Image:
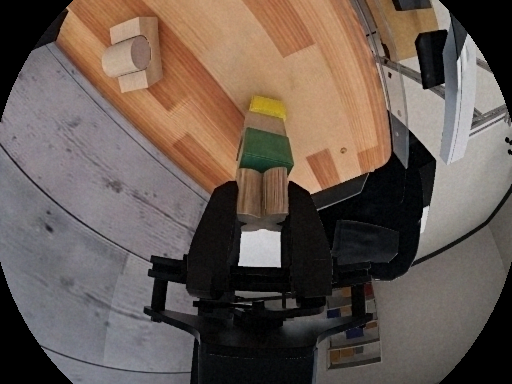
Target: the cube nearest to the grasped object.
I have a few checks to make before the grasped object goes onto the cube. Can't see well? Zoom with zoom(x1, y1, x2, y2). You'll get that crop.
zoom(190, 130, 320, 260)
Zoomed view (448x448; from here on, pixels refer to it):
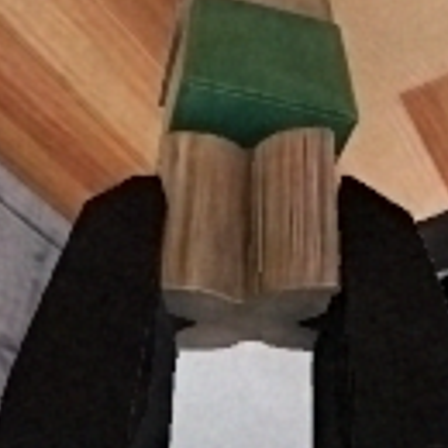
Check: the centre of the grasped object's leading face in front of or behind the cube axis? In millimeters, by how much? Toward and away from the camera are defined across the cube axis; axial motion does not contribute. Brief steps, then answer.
Leading end at (253, 176), cube at (249, 164)
Gap along the axis ≈ 5.8 mm
Pushed straight on, it lands at (253, 150)
Its miss has a component of 13.9 px toward the viewer
Scale that way ≈ 4.42 px/mm
Offset = 13.9 / 4.42 = 3.1 mm
Final answer: in front, 3.1 mm
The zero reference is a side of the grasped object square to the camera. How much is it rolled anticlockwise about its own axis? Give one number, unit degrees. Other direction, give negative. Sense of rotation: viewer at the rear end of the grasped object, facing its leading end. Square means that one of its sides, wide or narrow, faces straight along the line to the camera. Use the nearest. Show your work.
Across its leading end, its midline runs from (175, 178) to (332, 174)
Square to the camera, that would run from (174, 173) to (332, 179)
So it's rolled about 7° anticlockwise
Final answer: 7
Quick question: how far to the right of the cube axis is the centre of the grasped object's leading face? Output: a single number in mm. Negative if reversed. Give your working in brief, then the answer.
Leading end at (253, 176), cube at (249, 164)
Gap along the axis ≈ 5.8 mm
Pushed straight on, it lands at (253, 150)
Its miss has a component of 3.7 px to the right
Scale that way ≈ 6.13 px/mm
Offset = 3.7 / 6.13 = 0.6 mm
Final answer: 0.6
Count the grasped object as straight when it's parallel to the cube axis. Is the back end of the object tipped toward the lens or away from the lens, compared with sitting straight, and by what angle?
Away from the lens, 10°
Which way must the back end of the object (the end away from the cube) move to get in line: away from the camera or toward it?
Toward it
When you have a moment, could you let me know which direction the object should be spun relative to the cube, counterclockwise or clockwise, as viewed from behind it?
Clockwise
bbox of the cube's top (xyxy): [149, 77, 363, 233]
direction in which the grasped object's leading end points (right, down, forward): [0.06, -0.85, 0.52]
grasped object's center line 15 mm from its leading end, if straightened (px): (253, 252)
